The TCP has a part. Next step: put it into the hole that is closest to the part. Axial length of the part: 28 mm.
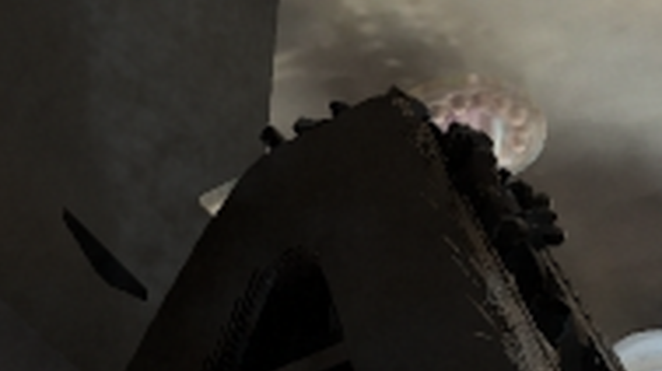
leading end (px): (231, 227)
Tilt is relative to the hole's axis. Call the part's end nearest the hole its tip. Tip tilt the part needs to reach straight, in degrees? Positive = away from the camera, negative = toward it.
-3°
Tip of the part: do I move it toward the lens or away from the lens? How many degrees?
Toward the lens, 3°
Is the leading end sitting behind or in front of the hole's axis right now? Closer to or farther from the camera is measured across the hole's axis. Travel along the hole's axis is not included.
behind
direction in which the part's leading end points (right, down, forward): [-0.84, 0.40, 0.38]
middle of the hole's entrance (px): (104, 264)
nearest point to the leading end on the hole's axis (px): (217, 227)
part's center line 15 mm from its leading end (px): (389, 164)
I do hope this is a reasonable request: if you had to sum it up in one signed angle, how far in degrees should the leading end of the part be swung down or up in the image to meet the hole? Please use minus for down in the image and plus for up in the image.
+3°
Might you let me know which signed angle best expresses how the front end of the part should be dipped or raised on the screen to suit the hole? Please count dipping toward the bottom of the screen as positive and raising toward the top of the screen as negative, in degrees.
-3°
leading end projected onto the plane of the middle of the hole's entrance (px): (120, 263)
